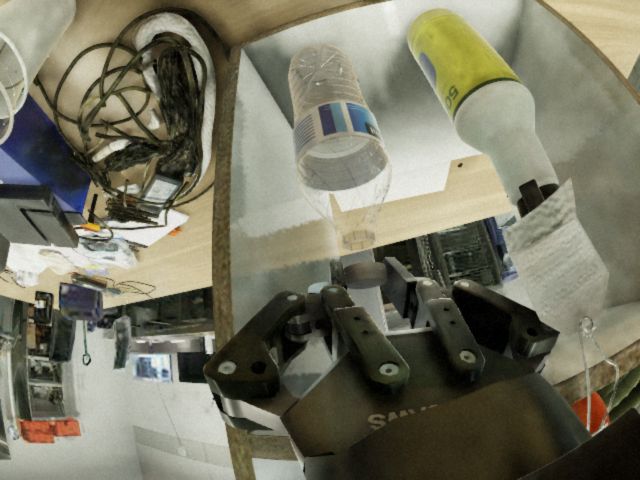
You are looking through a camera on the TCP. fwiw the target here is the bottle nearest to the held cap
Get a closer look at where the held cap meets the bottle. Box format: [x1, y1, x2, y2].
[310, 210, 410, 310]
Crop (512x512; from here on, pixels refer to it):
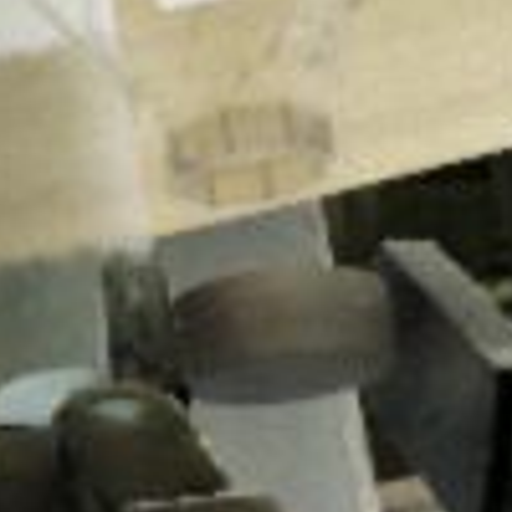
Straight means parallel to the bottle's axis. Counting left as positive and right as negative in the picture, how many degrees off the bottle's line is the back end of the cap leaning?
4°
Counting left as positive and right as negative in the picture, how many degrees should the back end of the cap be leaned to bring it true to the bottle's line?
-4°
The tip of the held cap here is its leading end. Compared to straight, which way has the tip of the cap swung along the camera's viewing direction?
Away from the camera
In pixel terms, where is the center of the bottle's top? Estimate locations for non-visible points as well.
[252, 179]
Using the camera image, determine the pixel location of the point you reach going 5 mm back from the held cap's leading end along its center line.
[279, 343]
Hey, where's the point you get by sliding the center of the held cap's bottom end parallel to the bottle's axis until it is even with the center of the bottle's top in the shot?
[250, 178]
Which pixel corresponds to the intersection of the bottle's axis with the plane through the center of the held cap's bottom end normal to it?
[275, 302]
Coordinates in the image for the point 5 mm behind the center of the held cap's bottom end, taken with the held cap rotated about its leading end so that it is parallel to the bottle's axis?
[282, 343]
